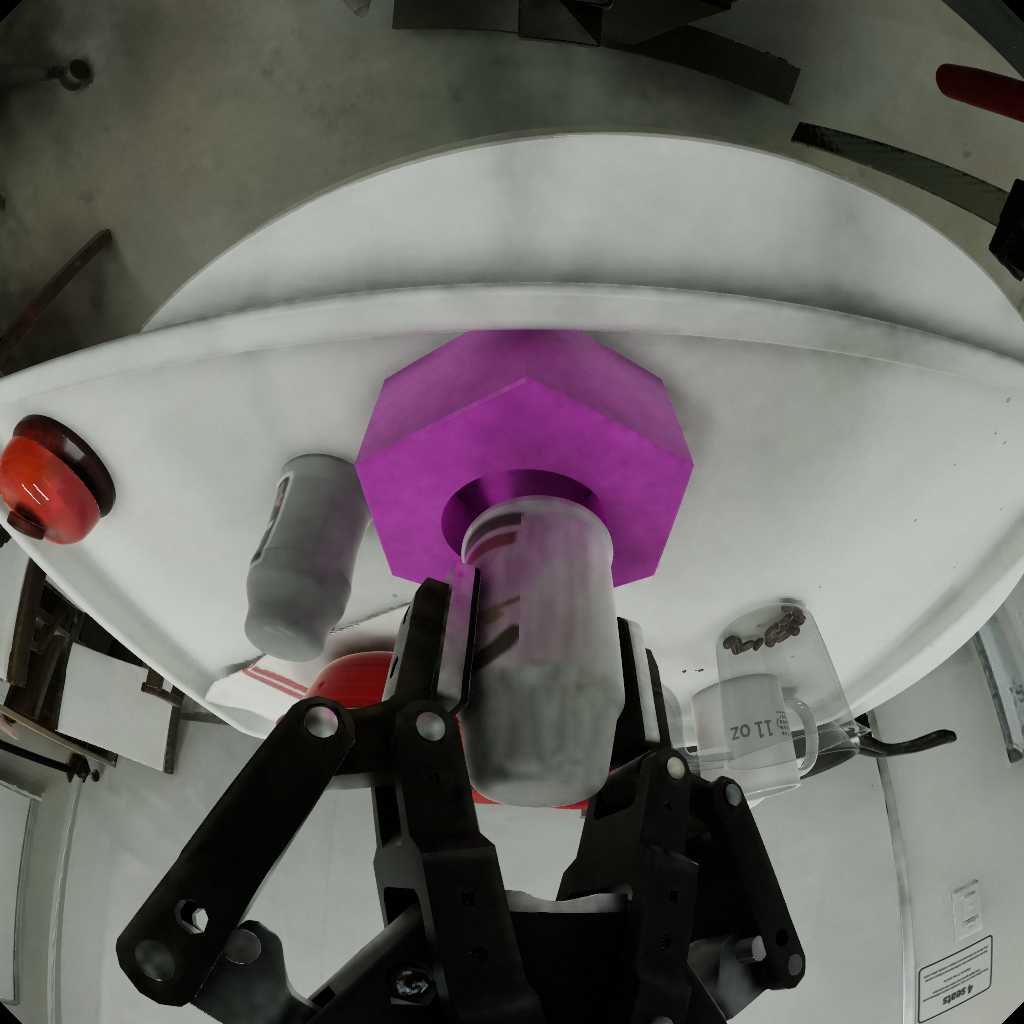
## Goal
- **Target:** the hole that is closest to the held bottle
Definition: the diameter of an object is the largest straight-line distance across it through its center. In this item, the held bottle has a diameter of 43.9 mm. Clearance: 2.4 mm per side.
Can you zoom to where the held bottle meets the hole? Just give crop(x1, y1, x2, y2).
crop(180, 340, 800, 960)
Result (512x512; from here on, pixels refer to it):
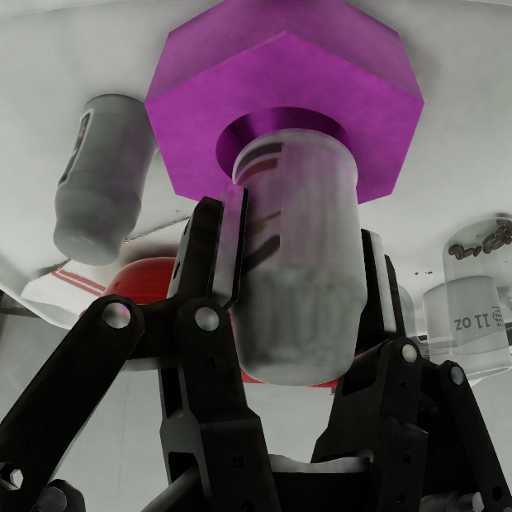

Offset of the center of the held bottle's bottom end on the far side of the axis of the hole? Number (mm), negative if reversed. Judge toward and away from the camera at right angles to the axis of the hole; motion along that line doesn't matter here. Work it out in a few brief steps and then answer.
Leading end at x=295, y=175, hole at x=284, y=156
Gap along the axis ≈ 5.3 mm
Pushed straight in, it lands at x=294, y=163
Its miss has a component of 7.7 px away from the camera
Scale that way ≈ 1.74 px/mm
Offset = 7.7 / 1.74 = 4.4 mm
=> +4.4

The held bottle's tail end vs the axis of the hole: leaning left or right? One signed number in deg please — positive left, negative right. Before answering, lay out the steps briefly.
Leading end at x=295, y=175
50 mm back along its center line: x=295, y=303
If it were straight, that would be at x=298, y=313
The difference has a component of 2.4 px left
At about 3.56 px/mm, that's 2.4 / 3.56 = 0.7 mm
Its tail end leans asin(0.7 / 50) = 1° that way, so its leading end points right
=> +1

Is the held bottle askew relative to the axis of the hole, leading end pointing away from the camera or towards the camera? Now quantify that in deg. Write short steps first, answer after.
If it were straight, the held bottle would be seen about 54° from end-on
It's seen about 45° from end-on
Its tail end leans 54 - 45 = 9° towards the camera, so its leading end points away from the camera
=> 9° away
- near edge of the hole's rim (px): x=282, y=106
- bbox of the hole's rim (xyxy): [215, 106, 352, 194]
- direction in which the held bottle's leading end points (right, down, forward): [0.03, -0.64, 0.77]
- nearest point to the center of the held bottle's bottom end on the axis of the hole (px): x=284, y=168
